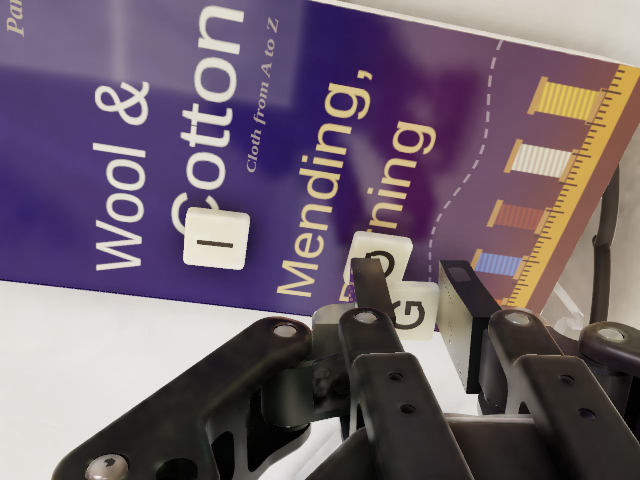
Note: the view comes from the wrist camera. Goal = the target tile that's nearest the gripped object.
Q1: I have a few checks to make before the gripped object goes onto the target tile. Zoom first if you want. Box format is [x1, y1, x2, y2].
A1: [280, 210, 460, 390]
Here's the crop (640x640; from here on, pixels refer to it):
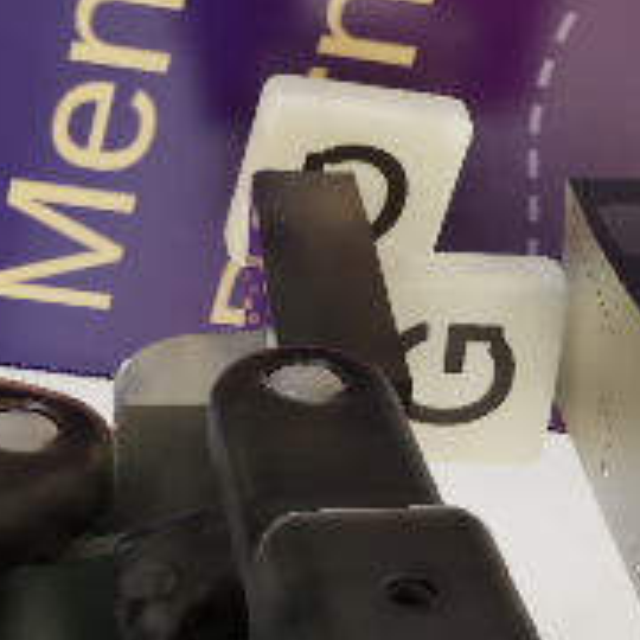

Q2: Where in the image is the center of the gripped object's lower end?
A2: [439, 347]

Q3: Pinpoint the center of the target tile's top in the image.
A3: [350, 197]

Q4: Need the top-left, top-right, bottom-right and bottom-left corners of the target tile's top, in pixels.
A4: [272, 94], [480, 123], [422, 293], [224, 268]

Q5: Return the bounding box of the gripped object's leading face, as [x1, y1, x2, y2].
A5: [319, 245, 565, 444]

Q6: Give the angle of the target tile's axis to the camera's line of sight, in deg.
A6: 36.0°

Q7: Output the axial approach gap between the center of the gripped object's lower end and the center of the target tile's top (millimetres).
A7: 15.2 mm

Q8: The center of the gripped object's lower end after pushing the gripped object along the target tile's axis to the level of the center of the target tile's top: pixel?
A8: [408, 245]

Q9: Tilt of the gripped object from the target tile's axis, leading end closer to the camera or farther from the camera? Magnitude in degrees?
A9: farther, 7.9°

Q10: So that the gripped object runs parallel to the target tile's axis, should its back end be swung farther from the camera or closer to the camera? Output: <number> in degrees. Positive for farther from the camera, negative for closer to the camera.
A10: 7.9

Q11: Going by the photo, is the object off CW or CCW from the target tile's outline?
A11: It's off 8.2° CCW.

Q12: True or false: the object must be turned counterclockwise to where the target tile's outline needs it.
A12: False

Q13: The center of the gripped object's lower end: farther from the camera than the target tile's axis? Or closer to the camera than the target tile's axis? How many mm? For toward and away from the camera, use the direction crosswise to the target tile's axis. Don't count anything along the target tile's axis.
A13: farther, 7.1 mm

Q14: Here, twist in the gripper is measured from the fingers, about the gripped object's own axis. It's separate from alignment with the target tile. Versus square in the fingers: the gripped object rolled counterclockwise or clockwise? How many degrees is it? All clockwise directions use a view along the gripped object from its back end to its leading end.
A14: clockwise, 1.7°

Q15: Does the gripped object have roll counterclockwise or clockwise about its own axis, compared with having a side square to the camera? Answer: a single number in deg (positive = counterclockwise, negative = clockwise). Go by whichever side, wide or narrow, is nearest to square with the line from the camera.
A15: -18.7
